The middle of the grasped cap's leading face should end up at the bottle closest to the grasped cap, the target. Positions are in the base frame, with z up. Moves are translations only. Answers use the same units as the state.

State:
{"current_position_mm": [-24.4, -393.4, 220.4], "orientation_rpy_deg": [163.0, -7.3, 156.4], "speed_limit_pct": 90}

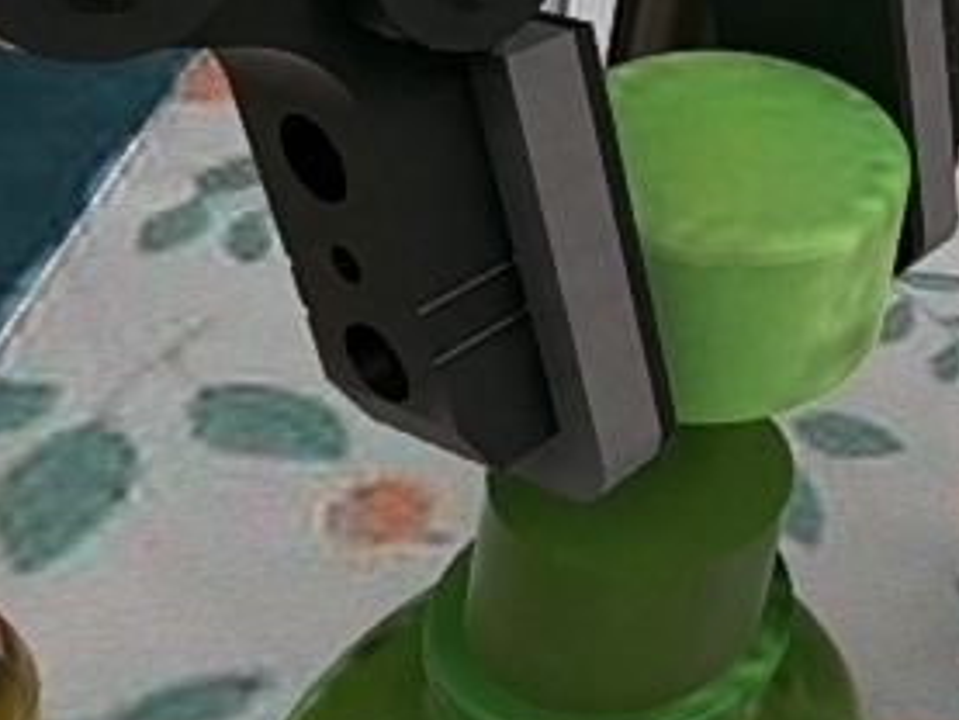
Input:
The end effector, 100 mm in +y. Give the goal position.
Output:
[-24.4, -293.4, 220.4]
